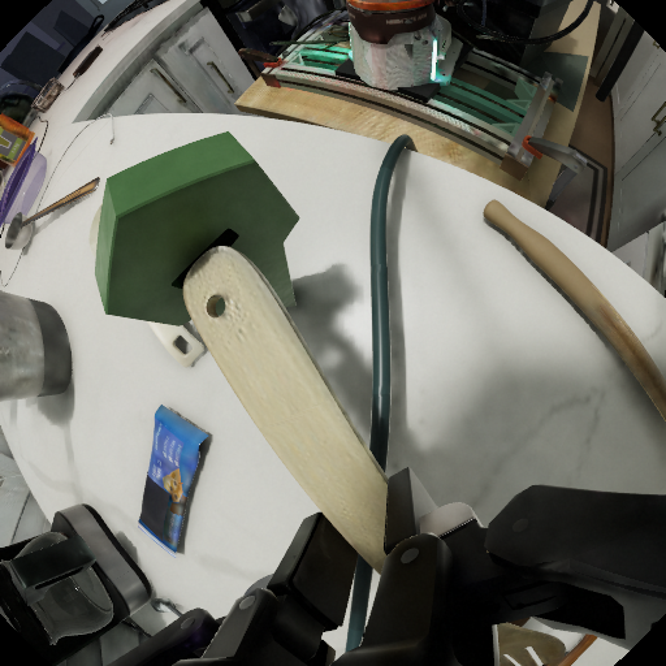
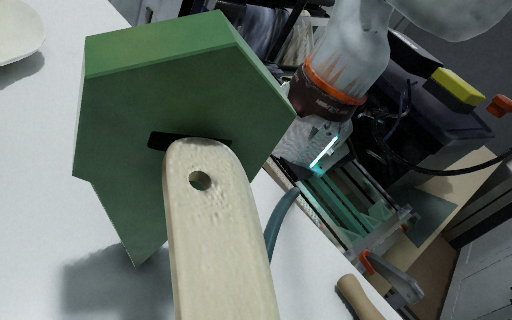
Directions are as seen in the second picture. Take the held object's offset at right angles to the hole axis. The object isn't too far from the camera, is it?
No, it isn't.
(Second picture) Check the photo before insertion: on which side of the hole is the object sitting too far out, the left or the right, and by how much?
The right, 3.1 mm
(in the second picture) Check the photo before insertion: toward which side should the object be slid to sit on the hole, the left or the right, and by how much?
The left, 3.1 mm
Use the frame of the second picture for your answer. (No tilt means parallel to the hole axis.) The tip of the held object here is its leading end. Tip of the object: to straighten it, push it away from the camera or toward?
Away
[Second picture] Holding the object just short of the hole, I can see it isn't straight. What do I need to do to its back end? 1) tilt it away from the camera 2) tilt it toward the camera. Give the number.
2
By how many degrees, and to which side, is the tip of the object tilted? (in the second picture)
4.6° to the right
